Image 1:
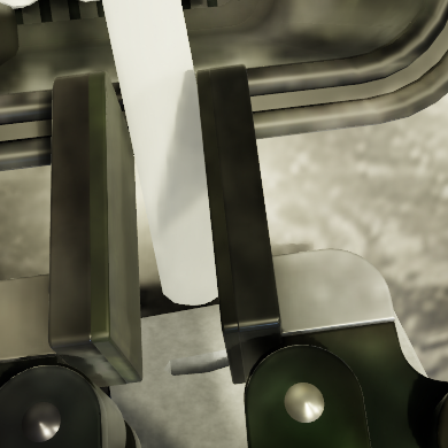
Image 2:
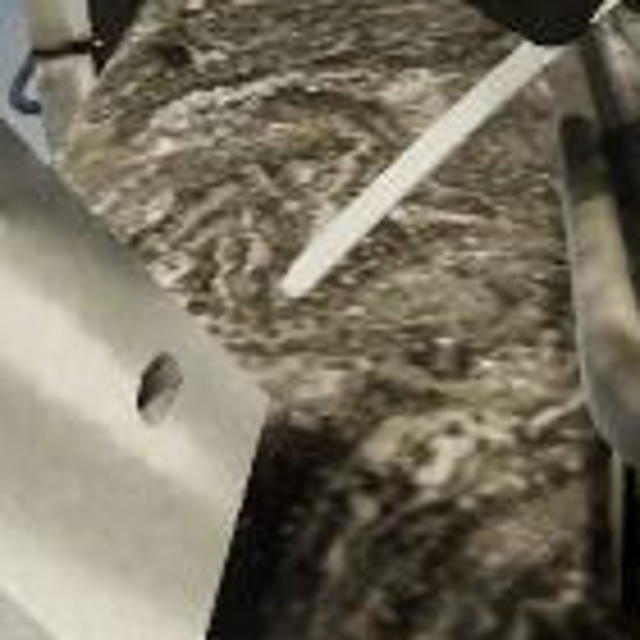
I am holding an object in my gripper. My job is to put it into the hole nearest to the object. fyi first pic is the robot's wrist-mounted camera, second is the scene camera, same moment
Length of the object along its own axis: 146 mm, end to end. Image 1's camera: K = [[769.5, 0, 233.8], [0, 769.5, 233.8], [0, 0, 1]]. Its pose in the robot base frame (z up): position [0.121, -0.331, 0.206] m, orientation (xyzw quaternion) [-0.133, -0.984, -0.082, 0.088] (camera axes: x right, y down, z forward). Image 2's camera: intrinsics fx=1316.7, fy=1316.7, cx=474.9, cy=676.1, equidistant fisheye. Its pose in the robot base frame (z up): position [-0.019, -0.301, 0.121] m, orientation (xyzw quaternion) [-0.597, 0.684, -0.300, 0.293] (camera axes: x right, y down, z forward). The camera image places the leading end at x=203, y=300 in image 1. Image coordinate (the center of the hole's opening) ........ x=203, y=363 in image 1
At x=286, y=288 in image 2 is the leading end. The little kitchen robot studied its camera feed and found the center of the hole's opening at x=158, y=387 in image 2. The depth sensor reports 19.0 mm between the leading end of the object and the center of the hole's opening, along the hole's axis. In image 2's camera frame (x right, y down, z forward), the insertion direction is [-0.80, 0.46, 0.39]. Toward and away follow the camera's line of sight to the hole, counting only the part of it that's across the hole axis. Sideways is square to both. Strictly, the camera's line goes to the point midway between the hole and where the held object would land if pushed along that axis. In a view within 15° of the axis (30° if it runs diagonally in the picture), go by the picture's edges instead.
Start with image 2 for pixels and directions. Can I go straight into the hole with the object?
Not yet. Tilt the object's back end 8.4° down in the image and 5.7° toward the camera, pivoting on its leading end. Then slide it straight in.
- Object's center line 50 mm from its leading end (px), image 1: x=153, y=97
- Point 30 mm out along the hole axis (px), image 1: x=198, y=259
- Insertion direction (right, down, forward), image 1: [0.00, 0.73, 0.69]
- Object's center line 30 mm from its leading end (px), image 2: x=496, y=84
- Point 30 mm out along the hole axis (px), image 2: x=370, y=226
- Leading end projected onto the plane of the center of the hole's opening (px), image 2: x=156, y=388
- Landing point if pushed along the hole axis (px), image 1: x=205, y=363
